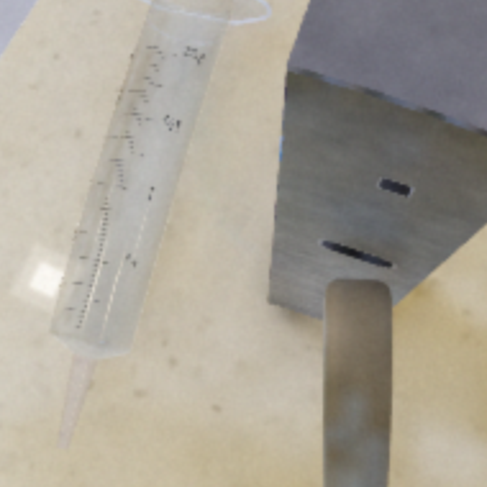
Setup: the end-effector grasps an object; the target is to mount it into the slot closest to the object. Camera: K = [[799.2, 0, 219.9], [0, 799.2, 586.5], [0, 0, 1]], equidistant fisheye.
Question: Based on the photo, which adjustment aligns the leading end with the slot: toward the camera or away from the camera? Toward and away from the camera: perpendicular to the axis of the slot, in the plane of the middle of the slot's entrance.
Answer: away
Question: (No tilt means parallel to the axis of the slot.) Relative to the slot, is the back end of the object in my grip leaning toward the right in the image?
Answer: Yes
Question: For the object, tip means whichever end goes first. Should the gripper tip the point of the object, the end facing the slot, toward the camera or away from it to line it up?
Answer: Toward the camera
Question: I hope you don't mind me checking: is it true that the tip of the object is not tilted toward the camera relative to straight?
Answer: Yes
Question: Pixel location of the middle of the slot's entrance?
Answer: (357, 254)
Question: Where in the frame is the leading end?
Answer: (358, 279)
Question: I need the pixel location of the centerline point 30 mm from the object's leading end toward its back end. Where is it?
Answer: (356, 415)
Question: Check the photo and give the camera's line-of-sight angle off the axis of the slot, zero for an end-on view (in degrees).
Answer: 76°
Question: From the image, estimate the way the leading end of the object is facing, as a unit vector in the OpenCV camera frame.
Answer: [0.03, -1.00, -0.09]
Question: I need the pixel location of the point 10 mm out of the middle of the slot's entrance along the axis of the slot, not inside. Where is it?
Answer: (344, 294)
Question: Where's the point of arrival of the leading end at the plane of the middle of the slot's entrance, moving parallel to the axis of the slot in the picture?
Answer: (368, 248)
